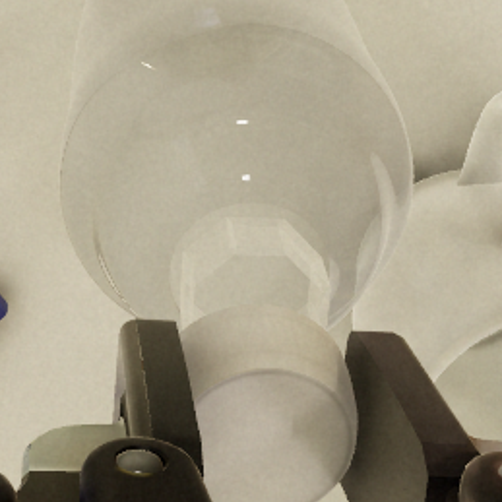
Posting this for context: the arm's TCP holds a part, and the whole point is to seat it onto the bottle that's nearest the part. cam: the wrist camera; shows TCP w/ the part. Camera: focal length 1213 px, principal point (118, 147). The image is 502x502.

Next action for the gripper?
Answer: Tilt the part's tail end 3 degrees left, pivoting on its leading end. Move the part 2.9 mm right and 7.0 mm to the near side. Then slide it straight on.
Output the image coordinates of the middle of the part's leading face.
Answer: (249, 389)
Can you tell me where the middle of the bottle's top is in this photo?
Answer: (256, 310)
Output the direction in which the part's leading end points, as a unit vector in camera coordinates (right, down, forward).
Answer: [-0.04, -0.39, 0.92]
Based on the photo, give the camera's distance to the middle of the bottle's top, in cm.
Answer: 18.0 cm
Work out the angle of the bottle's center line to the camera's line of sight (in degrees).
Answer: 31 degrees
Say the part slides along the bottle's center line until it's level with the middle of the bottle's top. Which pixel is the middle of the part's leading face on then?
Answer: (243, 354)
